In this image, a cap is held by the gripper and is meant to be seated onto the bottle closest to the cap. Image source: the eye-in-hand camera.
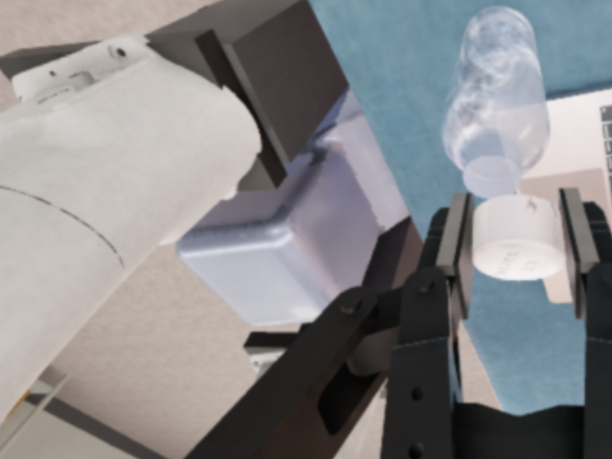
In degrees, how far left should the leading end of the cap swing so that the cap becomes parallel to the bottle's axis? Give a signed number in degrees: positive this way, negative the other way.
-1

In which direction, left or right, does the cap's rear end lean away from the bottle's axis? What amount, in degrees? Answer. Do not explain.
1 deg right

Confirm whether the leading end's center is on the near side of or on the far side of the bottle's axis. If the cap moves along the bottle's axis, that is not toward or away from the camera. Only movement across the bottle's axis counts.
near side

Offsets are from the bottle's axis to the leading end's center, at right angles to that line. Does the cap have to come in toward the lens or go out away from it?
out

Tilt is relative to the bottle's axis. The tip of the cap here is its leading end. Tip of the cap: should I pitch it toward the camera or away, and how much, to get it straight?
Away, 13°

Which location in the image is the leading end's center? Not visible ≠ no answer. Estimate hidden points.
(516, 217)

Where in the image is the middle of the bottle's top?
(492, 178)

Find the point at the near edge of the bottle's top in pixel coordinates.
(492, 155)

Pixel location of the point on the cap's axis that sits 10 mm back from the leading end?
(517, 243)

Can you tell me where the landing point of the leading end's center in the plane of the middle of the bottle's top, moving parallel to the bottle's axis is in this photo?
(515, 168)
